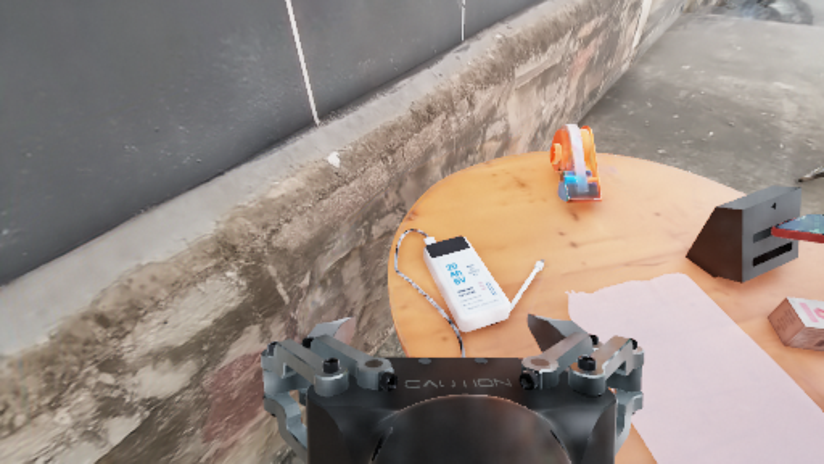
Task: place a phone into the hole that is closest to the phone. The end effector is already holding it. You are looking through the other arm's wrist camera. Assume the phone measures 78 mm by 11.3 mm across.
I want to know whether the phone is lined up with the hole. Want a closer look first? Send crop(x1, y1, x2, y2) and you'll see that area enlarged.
crop(654, 150, 824, 320)
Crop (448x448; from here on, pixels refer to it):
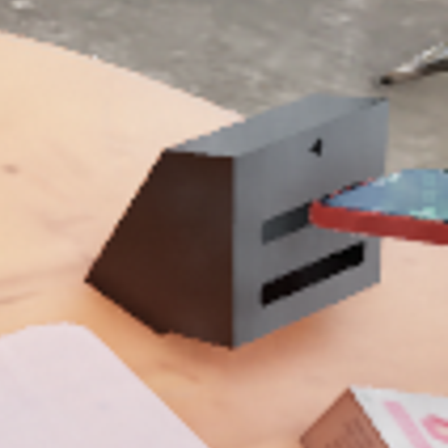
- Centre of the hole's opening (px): (315, 211)
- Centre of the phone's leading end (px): (352, 195)
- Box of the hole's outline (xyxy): [261, 178, 368, 245]
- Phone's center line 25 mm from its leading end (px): (419, 203)
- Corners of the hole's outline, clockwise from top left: (261, 221), (368, 178), (367, 201), (261, 245)
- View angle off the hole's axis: 63°
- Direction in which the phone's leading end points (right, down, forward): [-0.31, -0.17, 0.93]
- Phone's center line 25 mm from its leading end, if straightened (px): (419, 203)
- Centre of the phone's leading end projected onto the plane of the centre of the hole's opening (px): (316, 190)

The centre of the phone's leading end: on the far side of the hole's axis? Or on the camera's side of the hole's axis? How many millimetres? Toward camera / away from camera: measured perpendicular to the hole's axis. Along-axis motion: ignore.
Can't tell exactly from this view: somewhere between 11.0 mm to the camera's side and 3.0 mm to the far side. A closer look or another angle would help.

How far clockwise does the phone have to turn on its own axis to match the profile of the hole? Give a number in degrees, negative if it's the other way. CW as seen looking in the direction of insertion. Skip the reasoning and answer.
-1

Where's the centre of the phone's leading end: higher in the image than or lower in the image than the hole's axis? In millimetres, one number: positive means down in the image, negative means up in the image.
-10.4

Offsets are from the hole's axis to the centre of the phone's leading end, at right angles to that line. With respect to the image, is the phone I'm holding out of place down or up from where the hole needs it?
up
